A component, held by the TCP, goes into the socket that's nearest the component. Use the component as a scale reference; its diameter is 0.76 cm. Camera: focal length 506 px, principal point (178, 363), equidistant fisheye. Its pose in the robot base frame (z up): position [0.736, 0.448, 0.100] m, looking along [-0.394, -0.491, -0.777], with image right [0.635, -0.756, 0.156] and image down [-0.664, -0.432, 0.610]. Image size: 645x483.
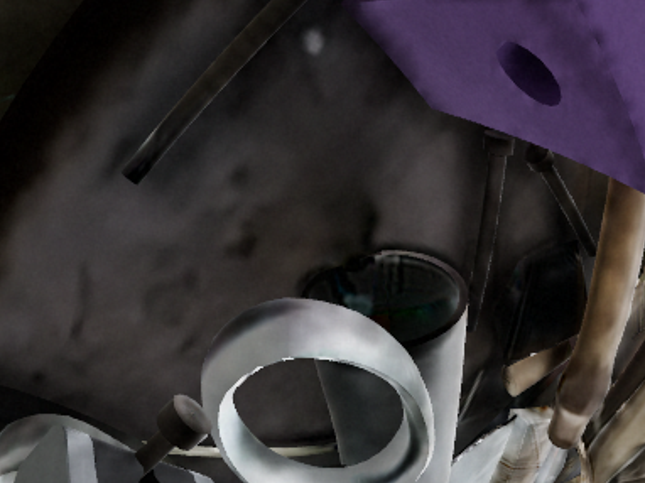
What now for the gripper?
Shift the component 2 mm away from the camera. Then slide it straight in.
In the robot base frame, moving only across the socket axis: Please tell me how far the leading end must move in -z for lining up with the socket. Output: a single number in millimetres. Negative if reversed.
+1
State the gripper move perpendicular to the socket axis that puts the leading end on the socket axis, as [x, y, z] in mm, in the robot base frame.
[0.0, -1.3, -1.4]
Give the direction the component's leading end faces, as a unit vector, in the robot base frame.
[1.00, 0.01, 0.02]
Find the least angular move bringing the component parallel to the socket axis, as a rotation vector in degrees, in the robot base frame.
[0, 1, 0]
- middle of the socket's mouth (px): (528, 74)
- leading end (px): (193, 414)
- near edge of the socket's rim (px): (540, 60)
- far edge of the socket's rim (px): (517, 86)
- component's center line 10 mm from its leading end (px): (152, 452)
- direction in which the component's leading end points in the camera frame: [0.63, -0.66, -0.41]
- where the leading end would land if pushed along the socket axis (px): (531, 68)
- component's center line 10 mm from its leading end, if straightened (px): (152, 452)
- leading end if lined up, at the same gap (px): (197, 411)
